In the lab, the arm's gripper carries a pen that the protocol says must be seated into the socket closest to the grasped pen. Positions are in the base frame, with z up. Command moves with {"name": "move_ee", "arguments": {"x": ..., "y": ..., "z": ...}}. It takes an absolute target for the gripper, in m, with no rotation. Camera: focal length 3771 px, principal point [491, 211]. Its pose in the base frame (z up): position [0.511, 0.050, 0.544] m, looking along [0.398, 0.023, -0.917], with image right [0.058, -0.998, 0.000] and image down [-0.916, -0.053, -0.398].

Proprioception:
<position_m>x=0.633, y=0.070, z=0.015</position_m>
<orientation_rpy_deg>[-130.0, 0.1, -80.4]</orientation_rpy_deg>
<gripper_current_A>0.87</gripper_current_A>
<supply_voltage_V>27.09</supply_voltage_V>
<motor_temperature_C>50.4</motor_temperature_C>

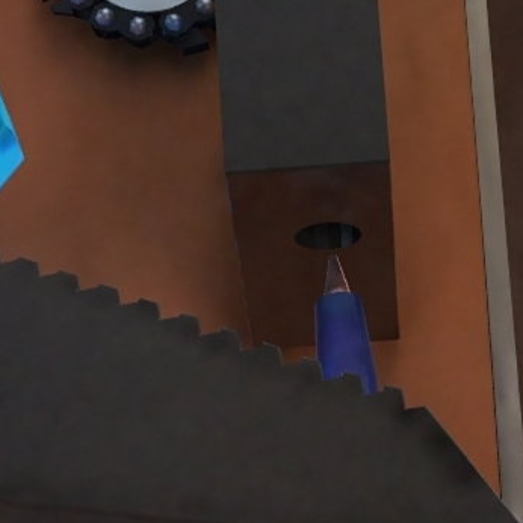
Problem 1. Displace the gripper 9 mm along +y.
{"name": "move_ee", "arguments": {"x": 0.633, "y": 0.079, "z": 0.015}}
